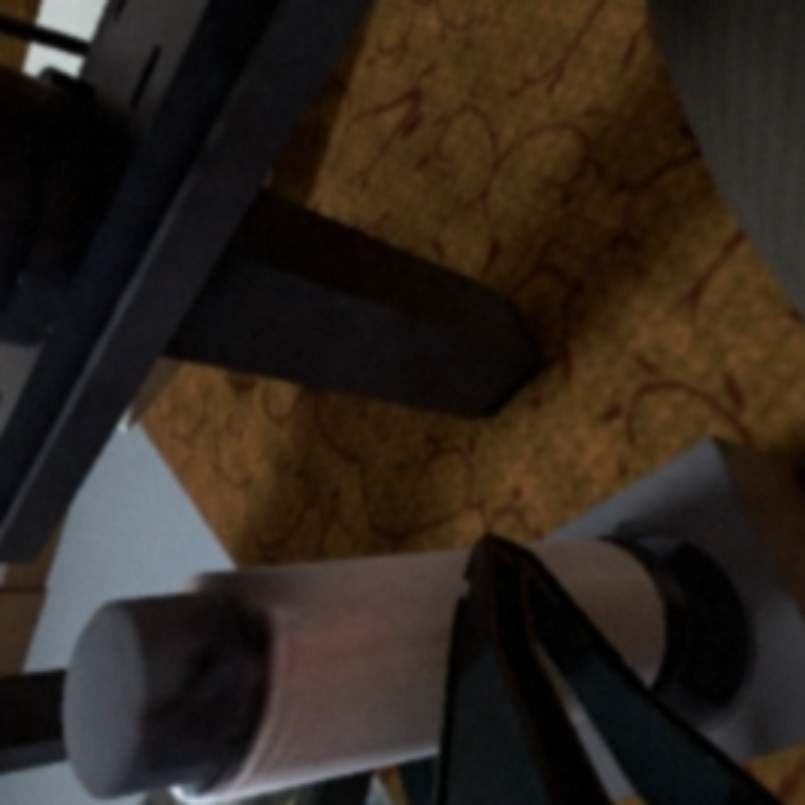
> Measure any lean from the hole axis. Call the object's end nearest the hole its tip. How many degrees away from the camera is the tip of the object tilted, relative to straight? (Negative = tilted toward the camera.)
5°

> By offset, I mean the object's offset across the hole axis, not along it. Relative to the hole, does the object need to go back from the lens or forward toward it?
Forward toward the lens, 13.7 mm.

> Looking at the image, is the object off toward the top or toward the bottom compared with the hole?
It's off toward the top of the image.

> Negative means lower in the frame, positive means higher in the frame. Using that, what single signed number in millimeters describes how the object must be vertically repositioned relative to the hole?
-4.4 mm

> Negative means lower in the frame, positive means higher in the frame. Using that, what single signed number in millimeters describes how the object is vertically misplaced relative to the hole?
+4.4 mm
